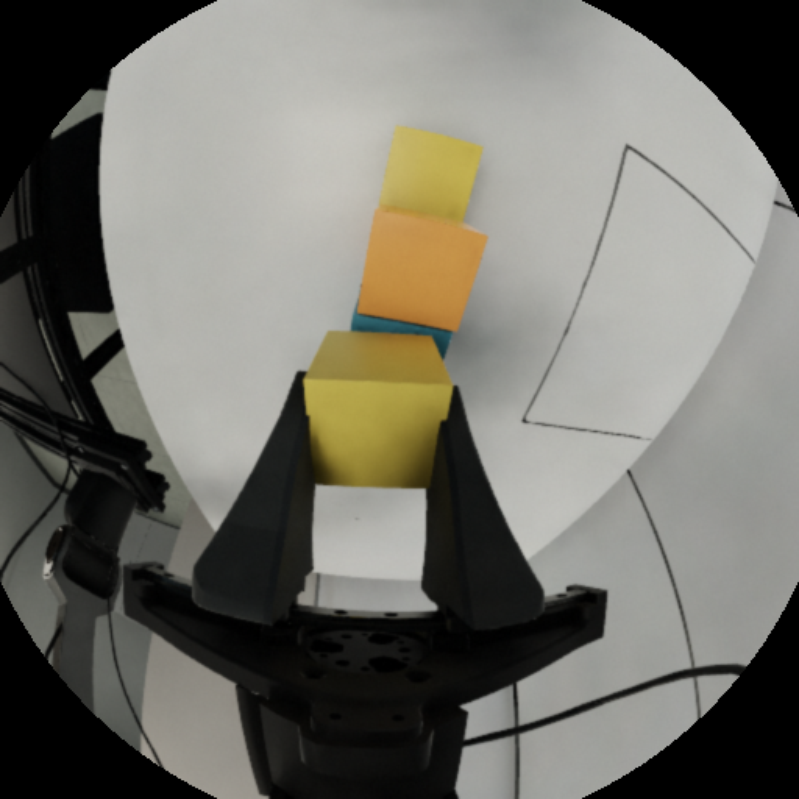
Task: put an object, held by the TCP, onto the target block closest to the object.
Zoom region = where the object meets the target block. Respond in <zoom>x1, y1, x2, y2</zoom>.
<zoom>230, 220, 510, 500</zoom>
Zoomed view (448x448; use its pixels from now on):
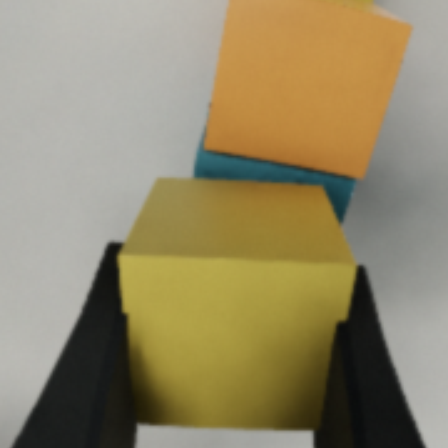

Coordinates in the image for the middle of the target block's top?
(262, 233)

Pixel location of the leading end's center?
(235, 255)

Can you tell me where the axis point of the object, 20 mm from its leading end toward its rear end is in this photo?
(234, 298)

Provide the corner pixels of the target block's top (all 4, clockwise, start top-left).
(195, 150), (357, 181), (315, 301), (179, 280)

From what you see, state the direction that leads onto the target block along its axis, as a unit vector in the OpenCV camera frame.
[-0.01, -0.64, 0.77]

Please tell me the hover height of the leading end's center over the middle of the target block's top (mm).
7.5

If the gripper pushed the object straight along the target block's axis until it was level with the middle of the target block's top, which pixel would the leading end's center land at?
(237, 238)

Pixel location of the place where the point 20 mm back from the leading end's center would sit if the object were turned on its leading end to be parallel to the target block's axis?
(231, 309)

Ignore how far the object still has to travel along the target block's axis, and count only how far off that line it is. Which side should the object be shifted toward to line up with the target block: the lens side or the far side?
the lens side

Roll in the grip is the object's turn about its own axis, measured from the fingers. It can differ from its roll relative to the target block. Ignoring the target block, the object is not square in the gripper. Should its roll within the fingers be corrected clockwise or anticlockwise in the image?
Clockwise

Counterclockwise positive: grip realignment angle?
-2°

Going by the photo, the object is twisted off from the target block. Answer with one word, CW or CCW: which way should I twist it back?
CW

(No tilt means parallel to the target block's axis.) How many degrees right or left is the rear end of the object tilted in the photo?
2° right.

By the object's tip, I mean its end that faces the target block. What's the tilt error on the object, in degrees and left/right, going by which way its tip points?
2° left

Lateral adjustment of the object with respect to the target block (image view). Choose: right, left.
Right

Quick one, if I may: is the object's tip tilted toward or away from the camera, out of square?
Away
